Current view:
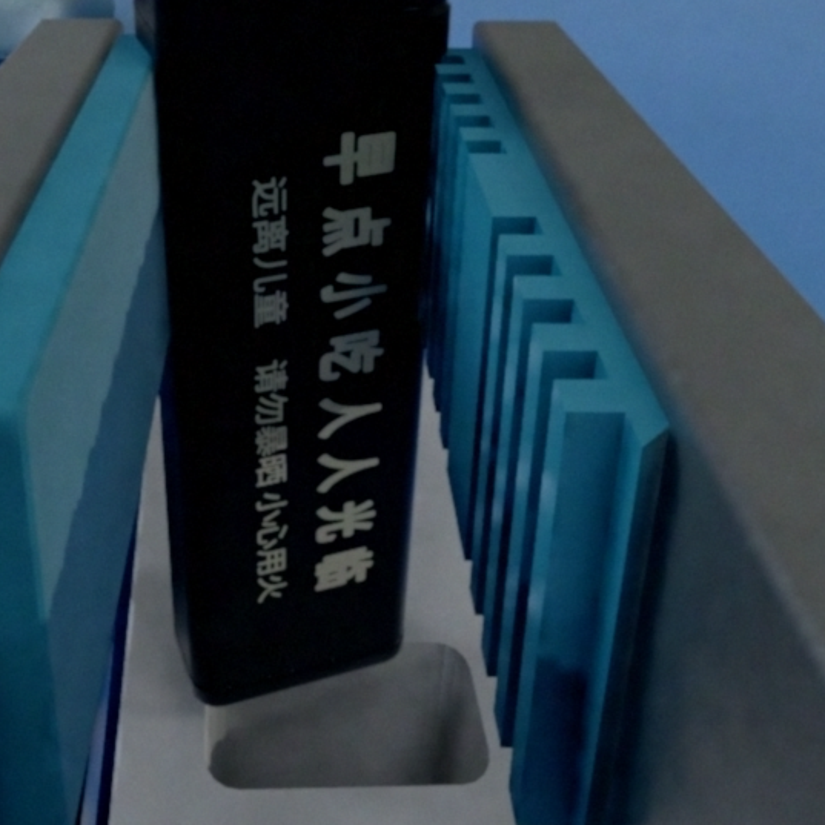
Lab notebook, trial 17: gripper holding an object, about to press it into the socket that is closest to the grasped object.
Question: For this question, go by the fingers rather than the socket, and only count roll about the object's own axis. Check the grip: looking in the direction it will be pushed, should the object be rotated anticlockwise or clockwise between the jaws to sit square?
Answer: It should be rotated clockwise between the jaws.
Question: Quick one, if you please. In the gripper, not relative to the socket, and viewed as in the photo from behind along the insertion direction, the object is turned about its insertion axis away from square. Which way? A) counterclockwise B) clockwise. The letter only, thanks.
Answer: A
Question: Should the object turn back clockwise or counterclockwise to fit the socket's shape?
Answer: clockwise
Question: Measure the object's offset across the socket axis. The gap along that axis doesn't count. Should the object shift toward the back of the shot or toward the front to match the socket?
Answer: Toward the front
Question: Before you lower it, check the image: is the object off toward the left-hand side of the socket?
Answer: Yes
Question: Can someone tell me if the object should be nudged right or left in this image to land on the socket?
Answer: It should be nudged right.
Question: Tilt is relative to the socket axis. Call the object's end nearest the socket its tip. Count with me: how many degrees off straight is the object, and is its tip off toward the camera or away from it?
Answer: 2 degrees, away from the camera.
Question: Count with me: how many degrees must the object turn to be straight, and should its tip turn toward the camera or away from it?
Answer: 2 degrees, toward the camera.
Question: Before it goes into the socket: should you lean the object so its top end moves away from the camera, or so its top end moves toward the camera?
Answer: away
